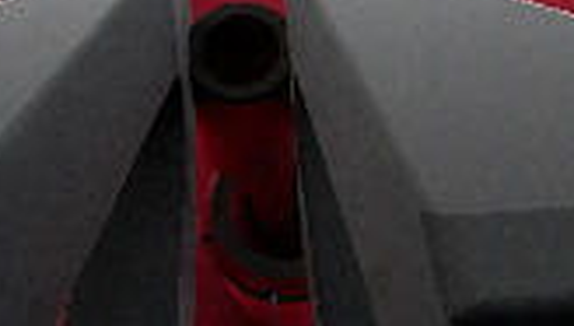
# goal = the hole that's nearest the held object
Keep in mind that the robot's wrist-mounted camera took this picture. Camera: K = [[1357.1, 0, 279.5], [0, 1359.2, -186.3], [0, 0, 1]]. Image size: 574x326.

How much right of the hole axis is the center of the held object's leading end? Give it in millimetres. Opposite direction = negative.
-2
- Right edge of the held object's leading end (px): (303, 127)
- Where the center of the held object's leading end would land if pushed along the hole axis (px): (254, 161)
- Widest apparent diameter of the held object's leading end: 107 px
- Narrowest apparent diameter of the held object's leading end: 97 px
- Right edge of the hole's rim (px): (340, 196)
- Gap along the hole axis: 6 mm

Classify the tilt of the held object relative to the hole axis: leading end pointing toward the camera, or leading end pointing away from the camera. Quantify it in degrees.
3 degrees toward
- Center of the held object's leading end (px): (250, 134)
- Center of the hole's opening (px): (284, 204)

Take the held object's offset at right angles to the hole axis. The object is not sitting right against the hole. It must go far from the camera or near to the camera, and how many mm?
Near to the camera, by 4 mm.

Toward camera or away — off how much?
4 mm away from the camera.
